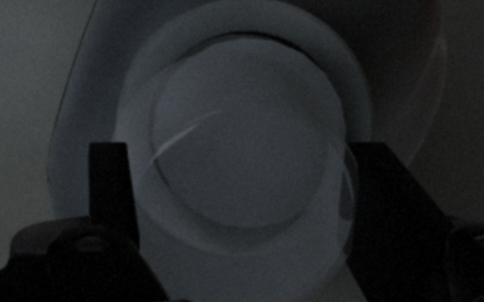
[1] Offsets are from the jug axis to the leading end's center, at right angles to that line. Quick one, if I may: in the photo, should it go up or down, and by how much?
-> Up, 4 mm
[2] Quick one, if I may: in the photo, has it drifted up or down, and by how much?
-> Down, 4 mm
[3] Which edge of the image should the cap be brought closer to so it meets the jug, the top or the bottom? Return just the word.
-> top
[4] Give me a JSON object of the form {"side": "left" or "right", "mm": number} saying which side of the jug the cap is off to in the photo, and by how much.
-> {"side": "left", "mm": 6}
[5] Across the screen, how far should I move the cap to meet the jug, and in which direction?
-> 6 mm to the right
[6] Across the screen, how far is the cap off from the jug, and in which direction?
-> 6 mm to the left
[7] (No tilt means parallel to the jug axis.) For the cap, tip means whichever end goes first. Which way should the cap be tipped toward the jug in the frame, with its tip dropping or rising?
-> dropping
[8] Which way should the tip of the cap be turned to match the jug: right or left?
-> Right
